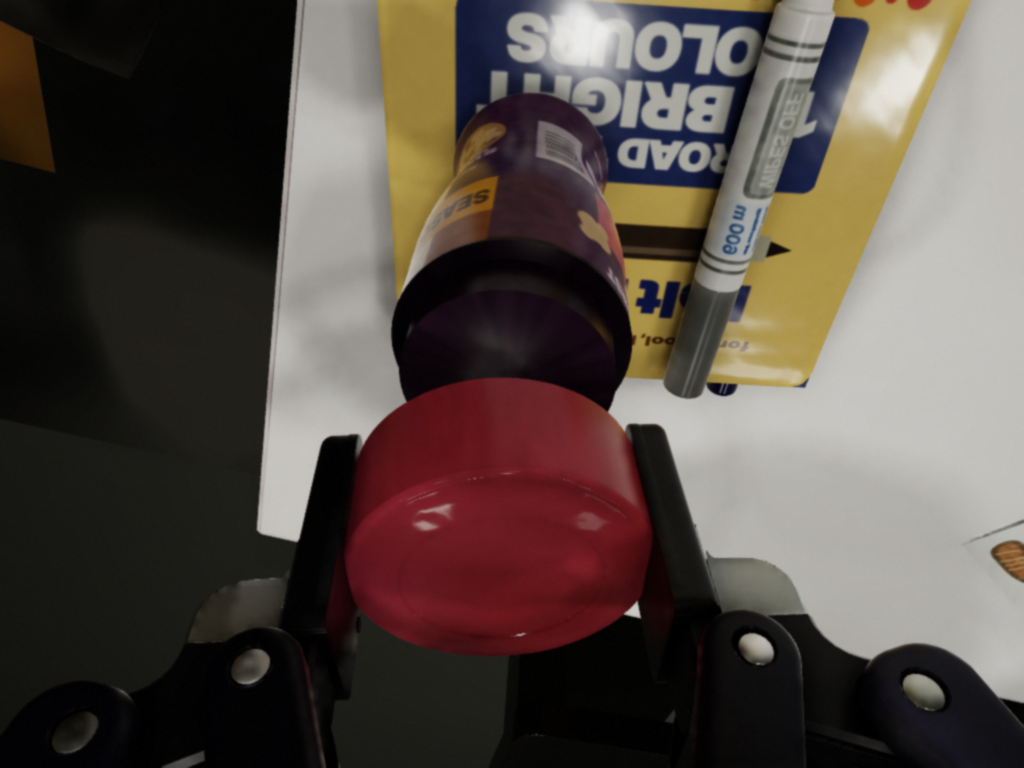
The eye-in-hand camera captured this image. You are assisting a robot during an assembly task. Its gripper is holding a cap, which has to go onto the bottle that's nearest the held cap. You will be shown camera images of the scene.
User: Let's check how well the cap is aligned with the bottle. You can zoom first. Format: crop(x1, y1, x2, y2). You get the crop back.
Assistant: crop(280, 200, 710, 630)
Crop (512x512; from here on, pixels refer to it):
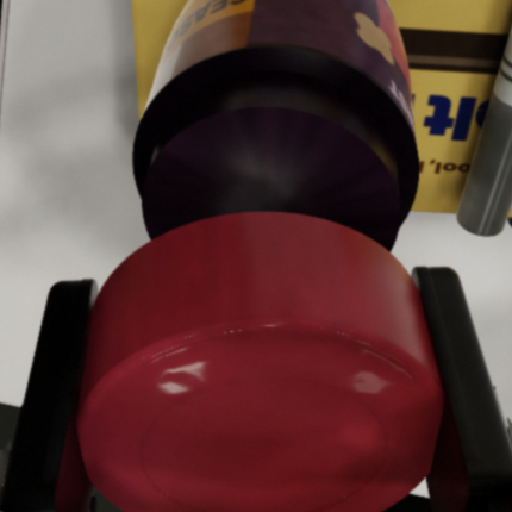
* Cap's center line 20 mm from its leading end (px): (264, 451)
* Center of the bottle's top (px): (270, 218)
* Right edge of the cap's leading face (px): (419, 339)

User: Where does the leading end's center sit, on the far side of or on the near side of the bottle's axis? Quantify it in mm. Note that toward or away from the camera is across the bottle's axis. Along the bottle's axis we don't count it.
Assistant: Far side, 7.2 mm
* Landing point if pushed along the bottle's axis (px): (267, 251)
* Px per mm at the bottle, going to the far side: 4.8
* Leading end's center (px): (258, 336)
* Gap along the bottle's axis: 19.4 mm

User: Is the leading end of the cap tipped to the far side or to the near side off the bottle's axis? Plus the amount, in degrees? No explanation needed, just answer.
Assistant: Near side, 0.7°
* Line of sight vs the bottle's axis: 39.1°
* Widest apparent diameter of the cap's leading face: 332 px
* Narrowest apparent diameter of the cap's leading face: 225 px

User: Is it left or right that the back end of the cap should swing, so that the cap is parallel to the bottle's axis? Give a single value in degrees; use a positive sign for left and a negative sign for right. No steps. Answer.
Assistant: 7.0

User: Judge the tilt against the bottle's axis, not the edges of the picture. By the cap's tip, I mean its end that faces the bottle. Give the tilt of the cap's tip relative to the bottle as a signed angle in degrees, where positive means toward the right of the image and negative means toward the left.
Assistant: -7.0°
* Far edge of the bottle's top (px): (260, 309)
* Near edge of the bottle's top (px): (282, 106)
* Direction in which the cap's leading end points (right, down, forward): [-0.06, -0.65, 0.76]
